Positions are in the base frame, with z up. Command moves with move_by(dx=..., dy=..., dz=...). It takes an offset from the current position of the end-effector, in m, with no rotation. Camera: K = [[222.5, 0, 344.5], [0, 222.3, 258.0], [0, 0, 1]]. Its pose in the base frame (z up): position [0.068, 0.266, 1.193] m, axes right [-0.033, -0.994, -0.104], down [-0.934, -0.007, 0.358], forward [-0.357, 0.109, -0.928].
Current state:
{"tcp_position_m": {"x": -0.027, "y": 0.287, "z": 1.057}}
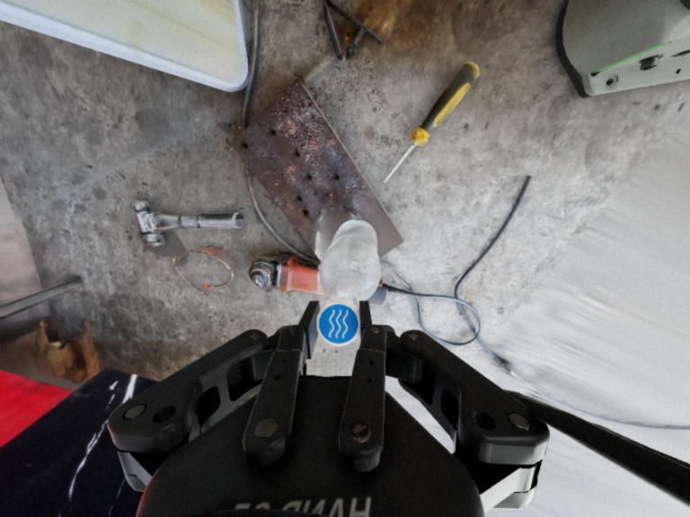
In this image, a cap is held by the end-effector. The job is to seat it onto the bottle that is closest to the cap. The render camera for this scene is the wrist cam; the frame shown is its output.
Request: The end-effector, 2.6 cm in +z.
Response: move_by(dx=0.000, dy=0.000, dz=0.026)
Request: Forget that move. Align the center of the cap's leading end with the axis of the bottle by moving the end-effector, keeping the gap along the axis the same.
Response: move_by(dx=-0.009, dy=0.001, dz=0.000)
